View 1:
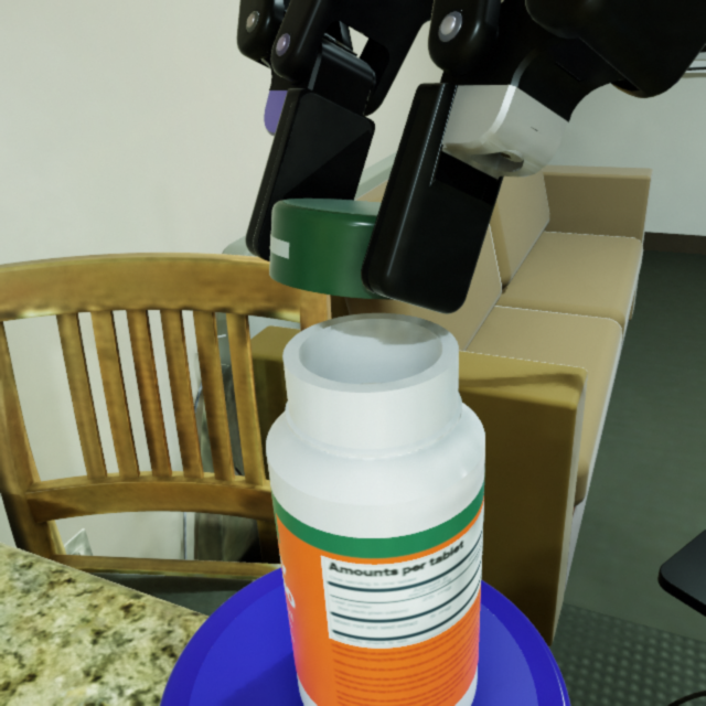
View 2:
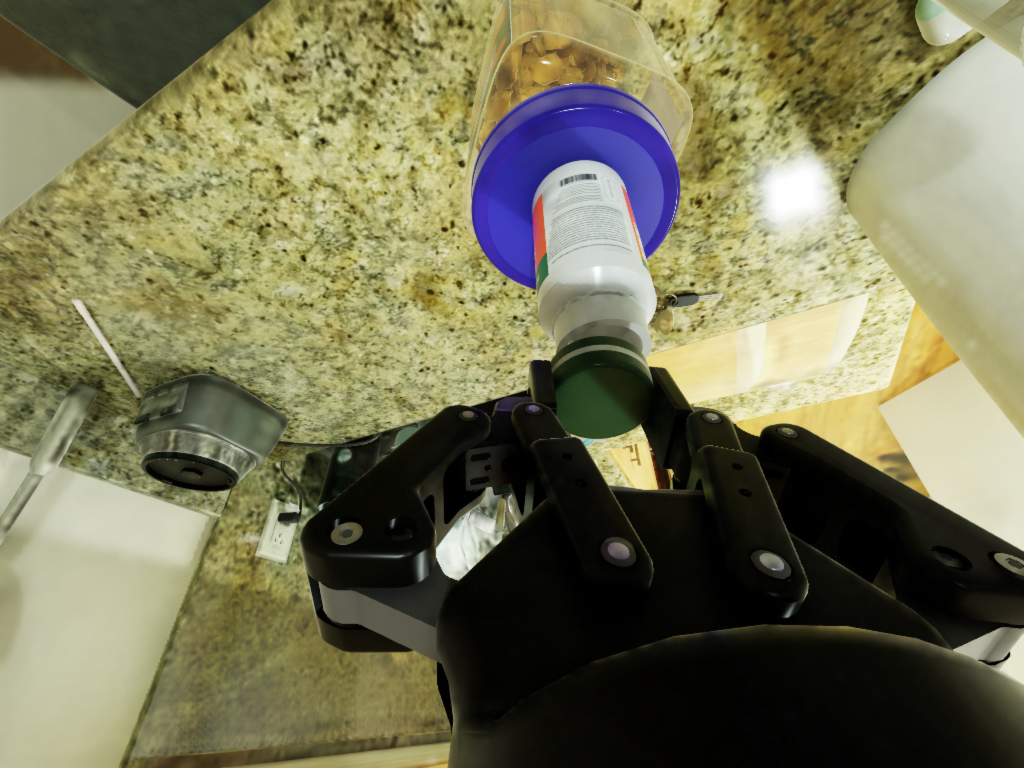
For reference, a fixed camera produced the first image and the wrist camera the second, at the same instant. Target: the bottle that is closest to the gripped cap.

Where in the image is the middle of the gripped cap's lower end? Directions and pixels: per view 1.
(359, 279)
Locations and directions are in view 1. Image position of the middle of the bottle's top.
(370, 348)
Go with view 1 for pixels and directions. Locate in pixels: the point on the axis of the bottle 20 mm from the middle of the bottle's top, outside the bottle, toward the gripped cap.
(365, 260)
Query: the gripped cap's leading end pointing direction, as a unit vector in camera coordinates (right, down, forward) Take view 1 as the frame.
[-0.08, 0.96, 0.28]
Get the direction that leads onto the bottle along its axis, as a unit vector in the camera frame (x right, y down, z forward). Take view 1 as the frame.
[0.06, 0.89, 0.45]
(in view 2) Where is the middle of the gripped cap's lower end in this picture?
(596, 377)
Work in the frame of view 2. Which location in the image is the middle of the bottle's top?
(603, 352)
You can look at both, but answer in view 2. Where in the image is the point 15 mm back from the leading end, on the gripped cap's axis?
(600, 404)
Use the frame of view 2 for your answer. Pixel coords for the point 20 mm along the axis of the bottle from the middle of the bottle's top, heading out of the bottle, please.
(610, 393)
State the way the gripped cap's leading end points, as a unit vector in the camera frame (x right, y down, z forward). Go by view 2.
[0.05, -0.66, 0.75]
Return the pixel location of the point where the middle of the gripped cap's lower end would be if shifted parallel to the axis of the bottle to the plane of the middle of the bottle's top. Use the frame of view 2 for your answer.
(592, 349)
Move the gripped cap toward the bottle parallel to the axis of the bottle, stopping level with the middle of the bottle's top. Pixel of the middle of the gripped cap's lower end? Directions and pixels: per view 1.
(363, 339)
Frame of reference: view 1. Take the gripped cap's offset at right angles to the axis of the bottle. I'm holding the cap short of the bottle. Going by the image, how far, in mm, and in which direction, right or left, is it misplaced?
1.4 mm, left
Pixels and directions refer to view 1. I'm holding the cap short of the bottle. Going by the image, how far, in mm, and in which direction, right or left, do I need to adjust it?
1.4 mm, right
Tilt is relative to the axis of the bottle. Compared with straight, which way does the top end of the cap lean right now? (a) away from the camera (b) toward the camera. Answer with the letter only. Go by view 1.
a
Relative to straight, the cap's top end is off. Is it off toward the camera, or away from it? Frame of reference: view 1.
away
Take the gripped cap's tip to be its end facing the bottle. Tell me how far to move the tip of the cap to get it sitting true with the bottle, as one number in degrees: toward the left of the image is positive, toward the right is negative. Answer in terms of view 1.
-8°
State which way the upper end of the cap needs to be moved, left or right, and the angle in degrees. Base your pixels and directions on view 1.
Left, 8 degrees
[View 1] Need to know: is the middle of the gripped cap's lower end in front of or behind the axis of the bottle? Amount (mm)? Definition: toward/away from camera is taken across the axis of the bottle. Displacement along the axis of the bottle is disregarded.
behind, 4.8 mm
